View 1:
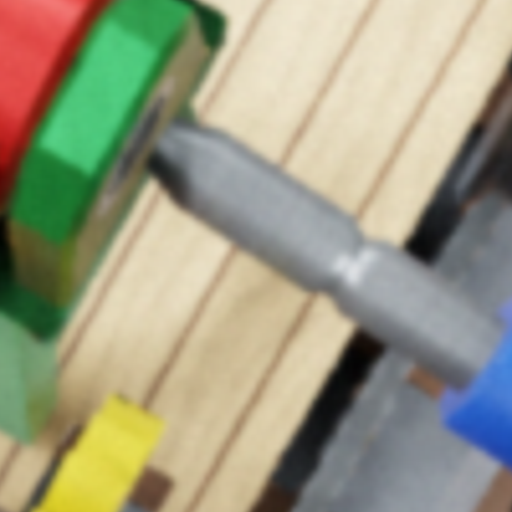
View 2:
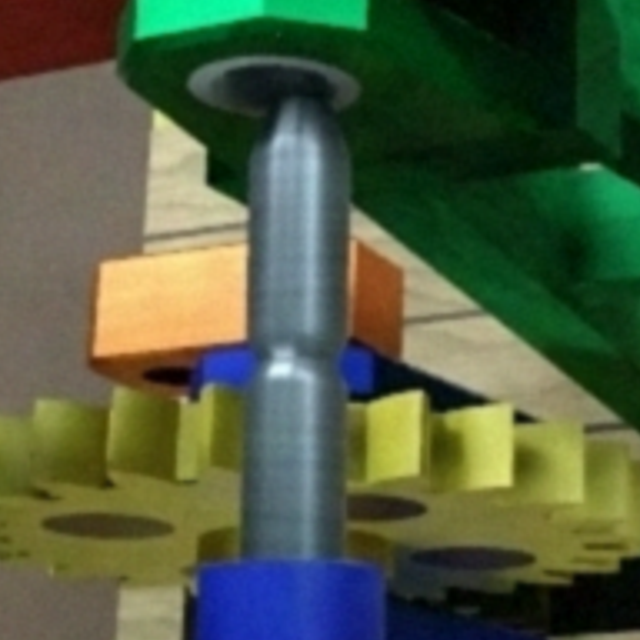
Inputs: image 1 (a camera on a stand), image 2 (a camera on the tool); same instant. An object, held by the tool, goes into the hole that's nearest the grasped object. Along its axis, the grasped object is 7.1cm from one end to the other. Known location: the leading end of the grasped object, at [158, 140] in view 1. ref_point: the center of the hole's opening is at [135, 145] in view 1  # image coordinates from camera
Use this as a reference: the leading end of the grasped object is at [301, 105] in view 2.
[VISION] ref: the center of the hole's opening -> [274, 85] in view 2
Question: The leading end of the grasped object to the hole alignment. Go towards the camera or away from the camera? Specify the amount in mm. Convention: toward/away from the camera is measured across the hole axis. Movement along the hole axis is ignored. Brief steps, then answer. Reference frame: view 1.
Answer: View 1: leading end at [158, 140], hole at [135, 145]
View 2: leading end at [301, 105], hole at [274, 85]
Let g be the gap along the axis, d the offset away from view 1's camera, and s the offset downward in view 1
s ≈ -1.2 mm
In view 1 it looks 1.4 mm out along the axis: 1.0 g + 0.1 d = 1.4
In view 2 it looks 1.9 mm across the axis (right is positive): 0.65 d - 0.76 s = 1.9
Solving: g = 1.2 mm, d = 1.5 mm
So: towards, 1.5 mm
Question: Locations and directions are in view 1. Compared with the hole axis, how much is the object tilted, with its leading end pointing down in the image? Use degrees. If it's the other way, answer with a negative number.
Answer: -3
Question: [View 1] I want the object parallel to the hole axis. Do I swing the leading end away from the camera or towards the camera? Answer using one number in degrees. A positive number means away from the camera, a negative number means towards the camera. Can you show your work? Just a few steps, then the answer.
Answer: If it were straight, the object would be seen about 85° from end-on
It's seen about 90° from end-on
Its back end leans 90 - 85 = 5° away from the camera, so its leading end points towards the camera
So: +5
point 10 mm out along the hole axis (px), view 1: [245, 211]
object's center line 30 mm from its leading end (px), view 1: [467, 346]
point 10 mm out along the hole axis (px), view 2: [268, 223]
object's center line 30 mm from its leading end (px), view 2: [293, 545]
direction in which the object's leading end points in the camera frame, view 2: [0.00, -0.96, 0.29]
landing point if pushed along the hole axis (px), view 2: [301, 88]
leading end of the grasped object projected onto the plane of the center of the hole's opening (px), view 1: [144, 132]
